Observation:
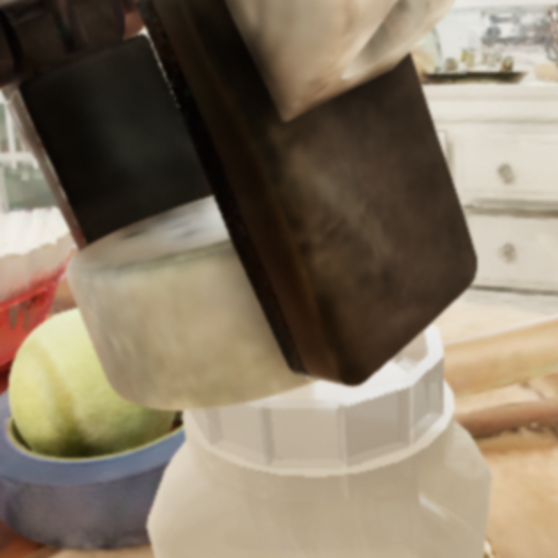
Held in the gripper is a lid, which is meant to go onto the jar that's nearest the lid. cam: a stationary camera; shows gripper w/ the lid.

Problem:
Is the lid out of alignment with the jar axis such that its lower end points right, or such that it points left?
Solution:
Right
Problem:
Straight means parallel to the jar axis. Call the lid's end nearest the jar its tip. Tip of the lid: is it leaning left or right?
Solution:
Right.
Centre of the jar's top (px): (313, 344)
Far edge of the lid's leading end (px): (268, 284)
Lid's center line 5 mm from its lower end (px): (254, 293)
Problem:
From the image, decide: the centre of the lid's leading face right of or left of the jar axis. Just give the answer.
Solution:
Left
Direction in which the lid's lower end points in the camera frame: [0.28, 0.94, 0.20]
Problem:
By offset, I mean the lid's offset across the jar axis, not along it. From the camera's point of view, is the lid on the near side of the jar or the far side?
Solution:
The near side.
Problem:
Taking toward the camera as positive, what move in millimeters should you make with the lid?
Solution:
-7 mm
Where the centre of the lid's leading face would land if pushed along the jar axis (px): (270, 370)
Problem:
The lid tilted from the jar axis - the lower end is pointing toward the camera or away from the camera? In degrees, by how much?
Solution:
Toward, 3°
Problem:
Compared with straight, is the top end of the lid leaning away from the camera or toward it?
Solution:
Away
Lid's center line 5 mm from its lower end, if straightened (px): (262, 292)
